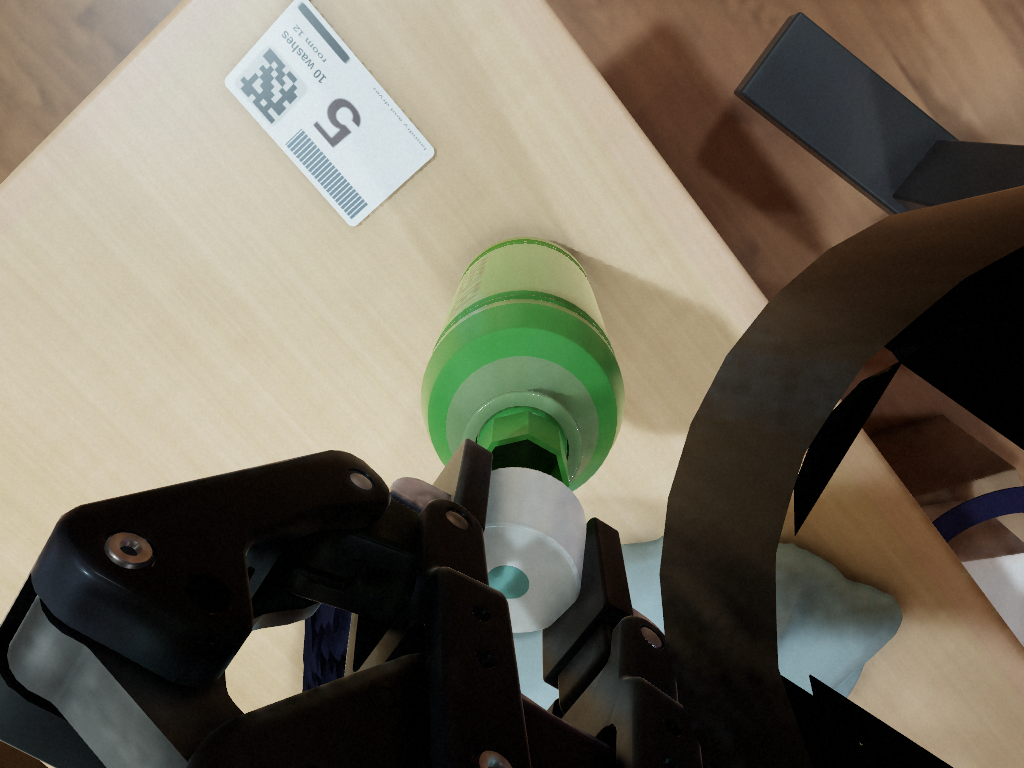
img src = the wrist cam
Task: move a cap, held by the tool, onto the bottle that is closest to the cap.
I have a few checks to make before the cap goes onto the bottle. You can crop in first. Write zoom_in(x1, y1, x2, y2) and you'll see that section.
zoom_in(420, 380, 670, 630)
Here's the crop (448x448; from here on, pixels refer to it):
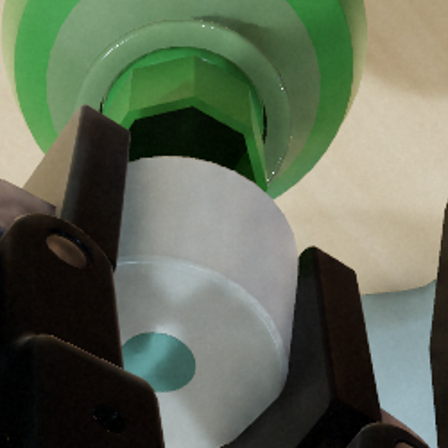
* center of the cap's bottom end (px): (181, 250)
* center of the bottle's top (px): (181, 176)

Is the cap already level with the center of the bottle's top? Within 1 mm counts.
no
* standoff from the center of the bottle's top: 22.7 mm
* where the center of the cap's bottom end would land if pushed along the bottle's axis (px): (182, 175)

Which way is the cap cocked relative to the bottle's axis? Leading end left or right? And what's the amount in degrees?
right, 7°

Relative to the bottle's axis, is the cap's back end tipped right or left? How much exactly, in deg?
left, 7°

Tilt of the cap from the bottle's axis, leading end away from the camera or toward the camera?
toward

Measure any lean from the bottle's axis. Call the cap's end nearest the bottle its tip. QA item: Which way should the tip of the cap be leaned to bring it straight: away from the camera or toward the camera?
The tip should be leaned 11° away from the camera.

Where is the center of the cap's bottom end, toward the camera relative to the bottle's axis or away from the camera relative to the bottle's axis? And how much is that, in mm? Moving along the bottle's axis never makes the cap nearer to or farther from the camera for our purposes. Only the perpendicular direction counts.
toward, 0.3 mm
